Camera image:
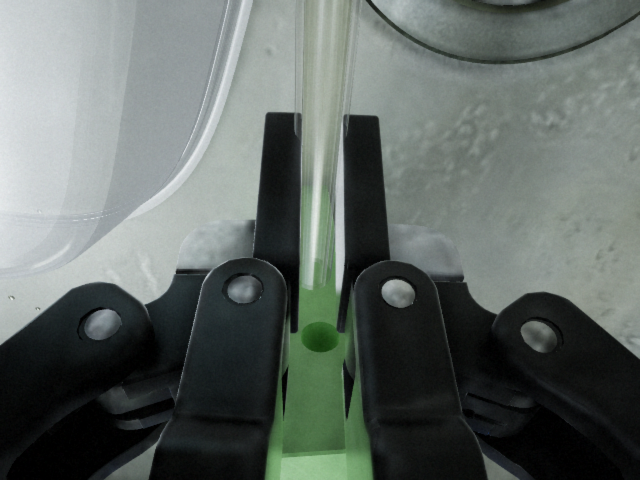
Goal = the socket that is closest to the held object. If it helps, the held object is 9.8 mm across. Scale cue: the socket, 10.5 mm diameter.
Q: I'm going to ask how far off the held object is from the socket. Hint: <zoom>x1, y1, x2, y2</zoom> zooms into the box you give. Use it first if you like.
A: <zoom>190, 110, 470, 390</zoom>
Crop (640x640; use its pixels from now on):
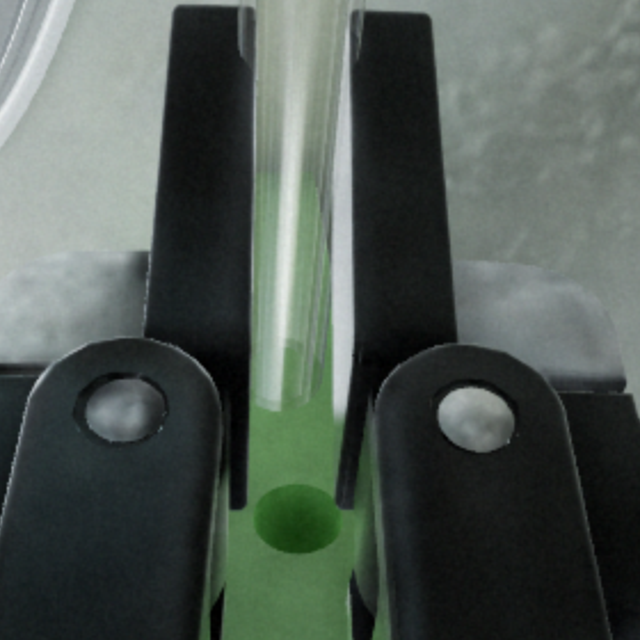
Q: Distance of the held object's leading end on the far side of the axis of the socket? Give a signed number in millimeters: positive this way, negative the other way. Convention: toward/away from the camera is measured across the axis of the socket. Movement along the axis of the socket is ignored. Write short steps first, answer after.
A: Leading end at (279, 374), socket at (297, 518)
Gap along the axis ≈ 15.2 mm
Pushed straight in, it lands at (275, 465)
Its miss has a component of 52.1 px away from the camera
Scale that way ≈ 6.4 px/mm
Offset = 52.1 / 6.4 = 8.1 mm
Answer: +8.1
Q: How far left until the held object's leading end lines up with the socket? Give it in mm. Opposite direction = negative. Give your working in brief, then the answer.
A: Leading end at (279, 374), socket at (297, 518)
Gap along the axis ≈ 15.2 mm
Pushed straight in, it lands at (275, 465)
Its miss has a component of 24.1 px left
Scale that way ≈ 8.42 px/mm
Offset = 24.1 / 8.42 = 2.9 mm
Answer: -2.9
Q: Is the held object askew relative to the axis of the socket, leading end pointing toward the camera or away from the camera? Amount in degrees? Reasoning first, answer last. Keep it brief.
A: If it were straight, the held object would be seen about 46° from end-on
It's seen about 31° from end-on
Its tail end leans 46 - 31 = 15° toward the camera, so its leading end points away from the camera
Answer: Away, 15 degrees
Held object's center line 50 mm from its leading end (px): (298, 60)
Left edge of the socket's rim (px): (252, 516)
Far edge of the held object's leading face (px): (281, 337)
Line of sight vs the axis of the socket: 40 degrees
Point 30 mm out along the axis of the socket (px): (308, 325)
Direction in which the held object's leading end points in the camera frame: [-0.04, 0.56, 0.83]
